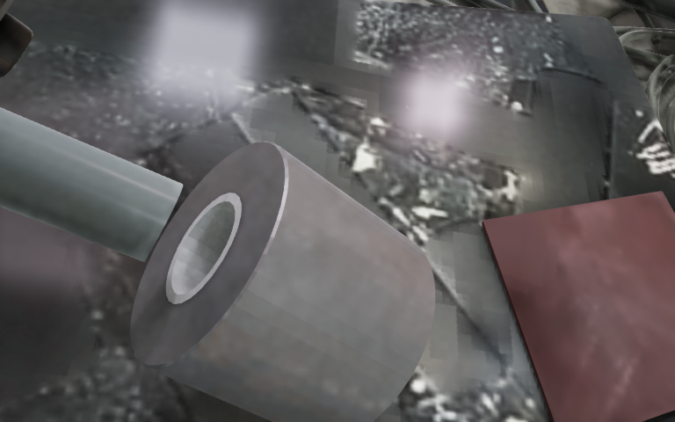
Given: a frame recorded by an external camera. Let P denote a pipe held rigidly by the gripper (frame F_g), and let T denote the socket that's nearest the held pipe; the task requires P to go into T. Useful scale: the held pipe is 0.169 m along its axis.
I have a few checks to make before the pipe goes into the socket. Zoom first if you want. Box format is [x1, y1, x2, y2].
[0, 80, 310, 390]
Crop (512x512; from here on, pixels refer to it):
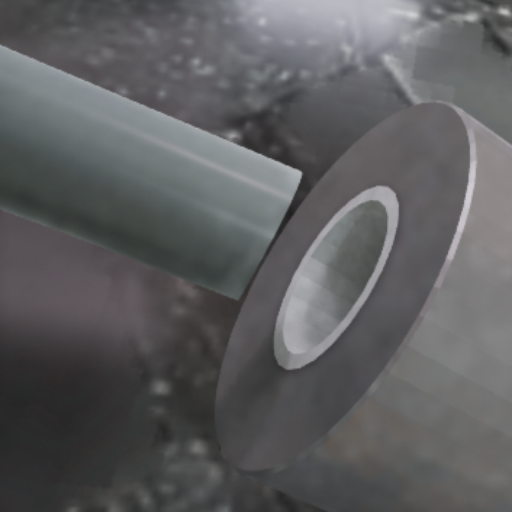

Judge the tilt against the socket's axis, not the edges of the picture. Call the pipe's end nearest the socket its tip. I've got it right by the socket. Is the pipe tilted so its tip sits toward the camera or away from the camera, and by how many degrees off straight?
Tip toward the camera, 12.8°

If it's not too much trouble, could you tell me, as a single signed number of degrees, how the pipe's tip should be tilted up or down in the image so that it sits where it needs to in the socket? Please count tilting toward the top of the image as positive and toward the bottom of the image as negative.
-8.4°

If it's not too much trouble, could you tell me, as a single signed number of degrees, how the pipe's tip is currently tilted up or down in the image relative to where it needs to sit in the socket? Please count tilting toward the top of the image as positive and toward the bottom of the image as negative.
+8.4°

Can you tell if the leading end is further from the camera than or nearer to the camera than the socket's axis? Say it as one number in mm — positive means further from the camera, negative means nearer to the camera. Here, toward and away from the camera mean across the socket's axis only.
-0.7
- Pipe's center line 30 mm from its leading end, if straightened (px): (90, 132)
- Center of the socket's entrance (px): (334, 275)
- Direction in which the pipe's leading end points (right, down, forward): [0.87, 0.38, 0.32]
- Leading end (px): (274, 237)
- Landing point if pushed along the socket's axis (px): (337, 273)
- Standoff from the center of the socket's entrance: 11.7 mm
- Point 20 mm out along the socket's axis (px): (224, 212)
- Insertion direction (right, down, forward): [0.71, 0.49, 0.51]
